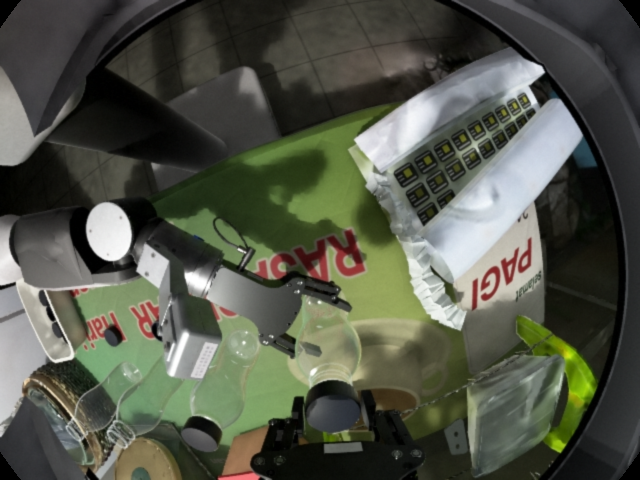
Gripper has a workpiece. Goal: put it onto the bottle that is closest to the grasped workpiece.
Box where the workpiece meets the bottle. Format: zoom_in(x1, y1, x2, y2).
zoom_in(270, 360, 370, 460)
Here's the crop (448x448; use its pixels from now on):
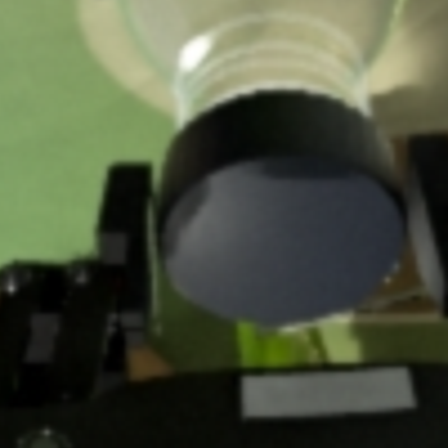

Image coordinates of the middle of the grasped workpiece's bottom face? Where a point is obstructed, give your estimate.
(278, 180)

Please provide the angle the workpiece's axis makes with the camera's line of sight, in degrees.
39°

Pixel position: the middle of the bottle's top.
(277, 157)

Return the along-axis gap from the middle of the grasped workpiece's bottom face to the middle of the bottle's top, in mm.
6.6 mm

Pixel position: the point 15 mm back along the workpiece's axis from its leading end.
(282, 235)

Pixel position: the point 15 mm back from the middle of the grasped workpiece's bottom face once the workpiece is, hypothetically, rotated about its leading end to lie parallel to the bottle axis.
(283, 240)

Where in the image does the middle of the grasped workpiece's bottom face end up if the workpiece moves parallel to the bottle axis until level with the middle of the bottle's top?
(275, 156)

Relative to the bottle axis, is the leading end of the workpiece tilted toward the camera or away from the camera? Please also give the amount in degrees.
Away, 4°

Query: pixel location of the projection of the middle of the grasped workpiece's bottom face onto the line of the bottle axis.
(279, 181)

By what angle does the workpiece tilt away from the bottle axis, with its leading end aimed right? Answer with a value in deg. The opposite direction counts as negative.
0

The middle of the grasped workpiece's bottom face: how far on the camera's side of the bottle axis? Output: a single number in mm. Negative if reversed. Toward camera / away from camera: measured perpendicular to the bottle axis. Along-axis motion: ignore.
0.2

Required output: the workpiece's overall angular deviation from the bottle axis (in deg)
4°
